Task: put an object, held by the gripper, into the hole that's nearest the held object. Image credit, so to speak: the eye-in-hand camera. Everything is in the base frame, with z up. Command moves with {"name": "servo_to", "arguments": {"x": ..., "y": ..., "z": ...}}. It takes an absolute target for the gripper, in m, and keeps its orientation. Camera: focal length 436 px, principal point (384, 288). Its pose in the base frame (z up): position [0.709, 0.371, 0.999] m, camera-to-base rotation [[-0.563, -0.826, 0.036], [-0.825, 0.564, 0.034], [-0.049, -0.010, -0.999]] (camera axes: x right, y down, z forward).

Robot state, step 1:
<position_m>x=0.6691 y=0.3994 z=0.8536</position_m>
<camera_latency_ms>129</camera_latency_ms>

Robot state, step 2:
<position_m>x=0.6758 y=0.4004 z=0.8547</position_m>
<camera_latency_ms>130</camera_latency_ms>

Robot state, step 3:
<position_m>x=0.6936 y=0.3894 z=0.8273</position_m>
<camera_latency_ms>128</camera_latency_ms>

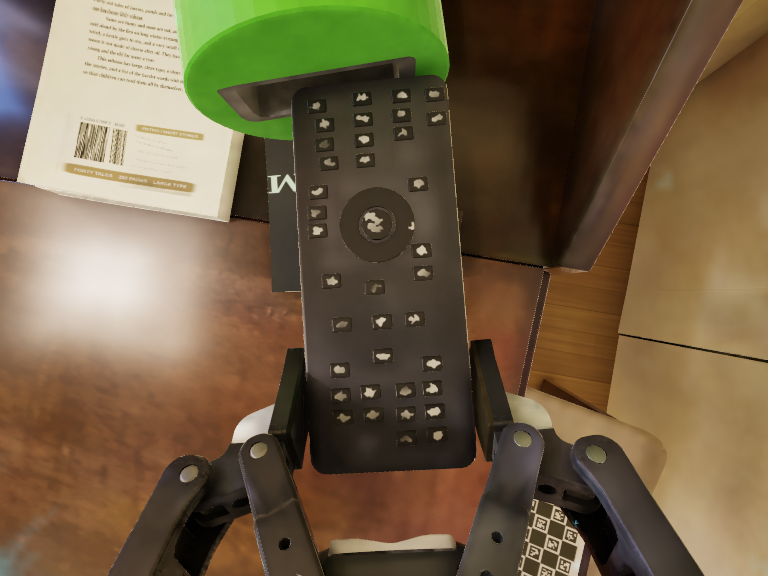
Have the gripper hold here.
{"name": "servo_to", "arguments": {"x": 0.6936, "y": 0.3894, "z": 0.8273}}
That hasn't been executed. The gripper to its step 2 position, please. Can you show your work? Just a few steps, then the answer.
Now at x=0.6936 y=0.3894 z=0.8273
Move by x=-0.0178 y=0.0110 z=0.0274
x: 0.6936 - 0.0178 = 0.6758
y: 0.3894 + 0.0110 = 0.4004
z: 0.8273 + 0.0274 = 0.8547
Answer: {"name": "servo_to", "arguments": {"x": 0.6758, "y": 0.4004, "z": 0.8547}}
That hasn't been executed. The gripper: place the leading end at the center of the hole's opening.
{"name": "servo_to", "arguments": {"x": 0.7037, "y": 0.4044, "z": 0.8301}}
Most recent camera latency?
128 ms
